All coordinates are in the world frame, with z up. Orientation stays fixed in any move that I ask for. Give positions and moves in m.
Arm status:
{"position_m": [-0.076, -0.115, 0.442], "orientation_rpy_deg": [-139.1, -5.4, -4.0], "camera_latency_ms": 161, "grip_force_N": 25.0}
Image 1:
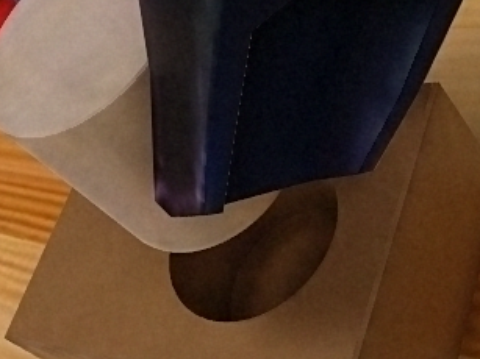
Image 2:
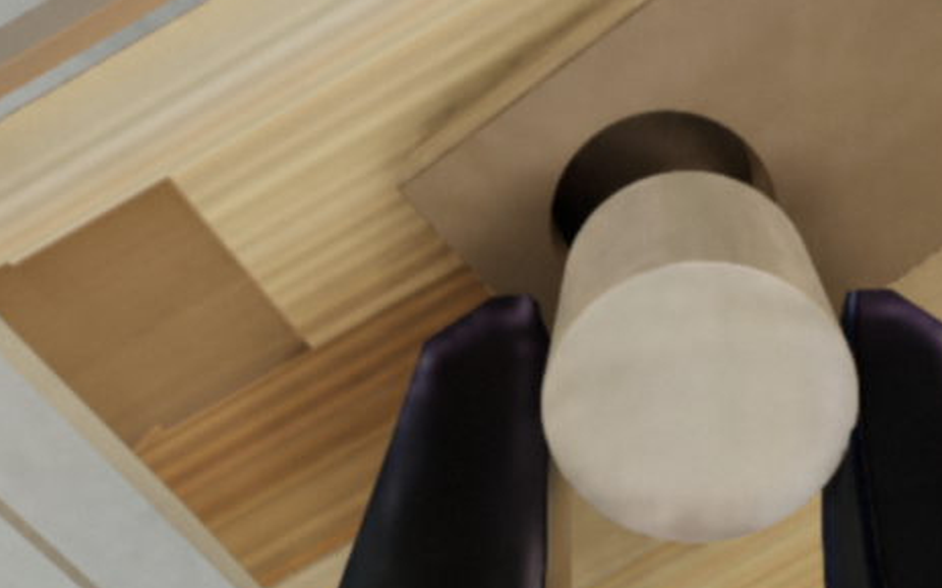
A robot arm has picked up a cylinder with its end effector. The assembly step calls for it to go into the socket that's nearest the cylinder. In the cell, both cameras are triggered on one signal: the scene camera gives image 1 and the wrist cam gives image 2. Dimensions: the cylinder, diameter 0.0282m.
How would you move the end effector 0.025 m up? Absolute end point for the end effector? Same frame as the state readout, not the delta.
[-0.076, -0.115, 0.467]
